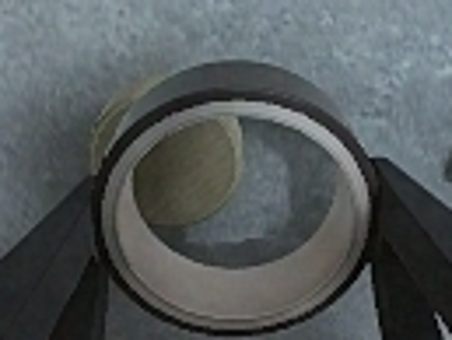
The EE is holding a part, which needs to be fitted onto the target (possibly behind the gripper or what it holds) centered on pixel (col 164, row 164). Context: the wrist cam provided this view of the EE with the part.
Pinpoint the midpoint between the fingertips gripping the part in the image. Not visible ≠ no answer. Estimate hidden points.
(235, 194)
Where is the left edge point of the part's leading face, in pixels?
(106, 171)
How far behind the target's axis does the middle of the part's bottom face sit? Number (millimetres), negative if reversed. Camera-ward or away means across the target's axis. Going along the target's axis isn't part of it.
-1.8
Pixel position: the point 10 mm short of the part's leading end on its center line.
(235, 207)
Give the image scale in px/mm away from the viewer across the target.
4.4
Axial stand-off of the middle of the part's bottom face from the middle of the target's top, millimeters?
9.5 mm
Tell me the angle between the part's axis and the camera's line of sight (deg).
26°
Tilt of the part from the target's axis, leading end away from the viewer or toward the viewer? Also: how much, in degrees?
away, 1°
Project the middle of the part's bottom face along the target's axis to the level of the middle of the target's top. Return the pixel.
(233, 161)
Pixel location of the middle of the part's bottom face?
(234, 182)
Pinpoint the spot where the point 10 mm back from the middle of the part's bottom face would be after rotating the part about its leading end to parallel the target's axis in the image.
(235, 208)
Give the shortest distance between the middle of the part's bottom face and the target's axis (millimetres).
14.1 mm
